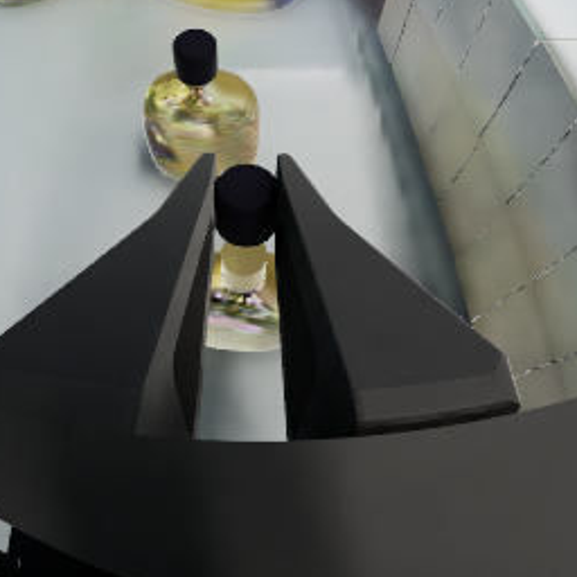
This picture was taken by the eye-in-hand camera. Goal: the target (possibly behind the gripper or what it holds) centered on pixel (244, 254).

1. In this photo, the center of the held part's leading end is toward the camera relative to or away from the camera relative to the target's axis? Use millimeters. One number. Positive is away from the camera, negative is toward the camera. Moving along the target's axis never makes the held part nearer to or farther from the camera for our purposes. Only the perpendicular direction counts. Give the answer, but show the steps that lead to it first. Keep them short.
Leading end at [245, 222], target at [244, 254]
Gap along the axis ≈ 5.3 mm
Pushed straight on, it lands at [245, 231]
Its miss has a component of 22.8 px away from the camera
Scale that way ≈ 3.66 px/mm
Offset = 22.8 / 3.66 = 6.2 mm
Answer: 6.2
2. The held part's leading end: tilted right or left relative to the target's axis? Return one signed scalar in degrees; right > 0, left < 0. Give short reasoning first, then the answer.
Leading end at [245, 222]
10 mm back along its center line: [246, 196]
If it were straight, that would be at [246, 203]
The difference has a component of 0.1 px right
At about 4.43 px/mm, that's 0.1 / 4.43 = 0.0 mm
Its tail end leans asin(0.0 / 10) = 0° that way
Answer: 0
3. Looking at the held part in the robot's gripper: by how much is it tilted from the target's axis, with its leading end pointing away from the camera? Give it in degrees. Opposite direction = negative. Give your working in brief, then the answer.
Leading end at [245, 222]
10 mm back along its center line: [246, 196]
If it were straight, that would be at [246, 203]
The difference has a component of 7.1 px away from the camera
At about 3.88 px/mm, that's 7.1 / 3.88 = 1.8 mm
Its tail end leans asin(1.8 / 10) = 10° that way, so its leading end points toward the camera
Answer: -10
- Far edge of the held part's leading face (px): [246, 198]
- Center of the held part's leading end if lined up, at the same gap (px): [244, 246]
